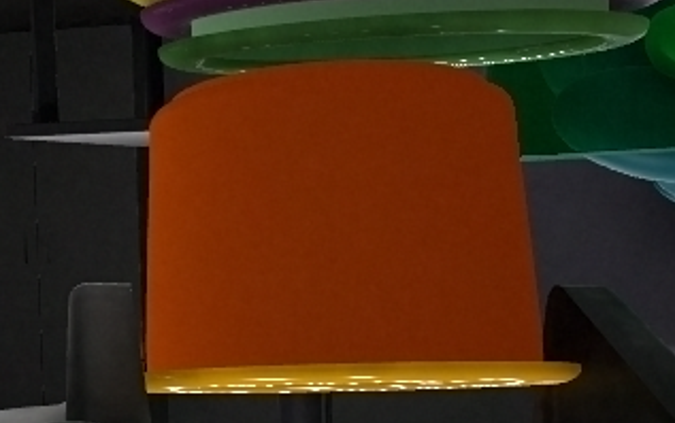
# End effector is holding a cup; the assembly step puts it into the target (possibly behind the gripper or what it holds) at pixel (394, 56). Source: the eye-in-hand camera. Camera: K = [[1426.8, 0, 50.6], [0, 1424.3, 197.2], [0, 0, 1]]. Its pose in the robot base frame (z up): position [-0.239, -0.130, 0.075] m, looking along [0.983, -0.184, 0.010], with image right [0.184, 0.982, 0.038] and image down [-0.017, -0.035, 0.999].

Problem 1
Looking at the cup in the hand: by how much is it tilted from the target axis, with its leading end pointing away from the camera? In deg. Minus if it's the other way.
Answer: 9

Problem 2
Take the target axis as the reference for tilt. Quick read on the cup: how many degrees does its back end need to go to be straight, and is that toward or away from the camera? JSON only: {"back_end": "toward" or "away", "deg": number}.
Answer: {"back_end": "away", "deg": 9}

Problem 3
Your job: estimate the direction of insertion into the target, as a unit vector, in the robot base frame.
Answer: [0.00, 0.00, -1.00]

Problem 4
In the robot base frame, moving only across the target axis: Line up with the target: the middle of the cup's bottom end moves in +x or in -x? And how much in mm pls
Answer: Unclear from this view: probably between 2 mm -x and 9 mm +x. I'd look again from closer, or from another side.

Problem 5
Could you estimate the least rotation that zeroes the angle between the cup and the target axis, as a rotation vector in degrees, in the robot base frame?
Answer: [1, 9, 0]

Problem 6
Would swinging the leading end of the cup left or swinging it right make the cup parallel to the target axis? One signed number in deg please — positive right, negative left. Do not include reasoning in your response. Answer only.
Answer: 1

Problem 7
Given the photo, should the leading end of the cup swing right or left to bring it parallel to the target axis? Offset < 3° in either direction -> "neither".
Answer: neither

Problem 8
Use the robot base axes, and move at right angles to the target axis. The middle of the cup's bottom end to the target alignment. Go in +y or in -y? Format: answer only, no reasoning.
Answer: +y

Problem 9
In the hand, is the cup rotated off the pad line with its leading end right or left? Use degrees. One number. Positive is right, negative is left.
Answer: -1

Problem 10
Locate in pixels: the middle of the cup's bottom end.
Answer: (326, 97)

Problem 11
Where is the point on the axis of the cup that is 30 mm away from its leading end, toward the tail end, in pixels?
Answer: (339, 353)

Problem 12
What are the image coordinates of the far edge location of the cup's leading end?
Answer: (331, 130)

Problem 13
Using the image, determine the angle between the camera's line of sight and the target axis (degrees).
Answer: 86°

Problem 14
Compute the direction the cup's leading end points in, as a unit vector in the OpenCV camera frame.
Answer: [-0.02, -0.99, 0.15]

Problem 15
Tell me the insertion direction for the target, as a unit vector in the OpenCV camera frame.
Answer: [-0.04, -1.00, -0.01]

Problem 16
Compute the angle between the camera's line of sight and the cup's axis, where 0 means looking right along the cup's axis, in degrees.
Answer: 78°

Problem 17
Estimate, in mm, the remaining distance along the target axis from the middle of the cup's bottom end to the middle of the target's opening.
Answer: 5 mm

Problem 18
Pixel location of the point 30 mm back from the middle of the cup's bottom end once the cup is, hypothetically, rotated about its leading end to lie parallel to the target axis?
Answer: (335, 351)

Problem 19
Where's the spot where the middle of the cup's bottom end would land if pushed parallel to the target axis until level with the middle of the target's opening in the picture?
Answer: (325, 59)

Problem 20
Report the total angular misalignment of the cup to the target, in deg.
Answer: 9°
